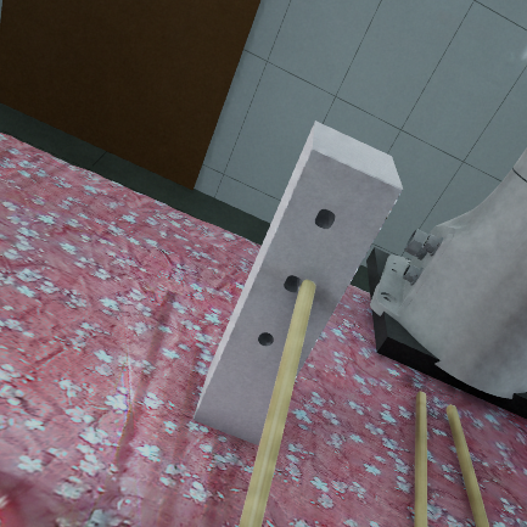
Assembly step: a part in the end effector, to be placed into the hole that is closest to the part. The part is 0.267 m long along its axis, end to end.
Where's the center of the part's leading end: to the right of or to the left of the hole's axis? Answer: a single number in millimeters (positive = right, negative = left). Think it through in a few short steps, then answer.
Leading end at (308, 283), hole at (293, 284)
Gap along the axis ≈ 3.2 mm
Pushed straight in, it lands at (308, 280)
Its miss has a component of 15.3 px right
Scale that way ≈ 2.17 px/mm
Offset = 15.3 / 2.17 = 7.1 mm
Answer: +7.1
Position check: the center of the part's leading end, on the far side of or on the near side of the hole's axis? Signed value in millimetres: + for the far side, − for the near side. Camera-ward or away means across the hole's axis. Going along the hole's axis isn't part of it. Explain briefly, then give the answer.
Leading end at (308, 283), hole at (293, 284)
Gap along the axis ≈ 3.2 mm
Pushed straight in, it lands at (308, 280)
Its miss has a component of 4.3 px to the near side
Scale that way ≈ 2.06 px/mm
Offset = 4.3 / 2.06 = 2.1 mm
Answer: -2.1
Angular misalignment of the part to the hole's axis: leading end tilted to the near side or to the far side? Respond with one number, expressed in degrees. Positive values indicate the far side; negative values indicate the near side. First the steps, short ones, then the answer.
If it were straight, the part would be seen about 24° from end-on
It's seen about 38° from end-on
Its back end leans 38 - 24 = 14° to the far side, so its leading end points to the near side
Answer: -14
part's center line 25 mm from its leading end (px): (299, 320)
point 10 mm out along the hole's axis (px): (291, 293)
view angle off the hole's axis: 24°
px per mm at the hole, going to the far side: 2.0
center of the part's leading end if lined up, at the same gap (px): (292, 286)
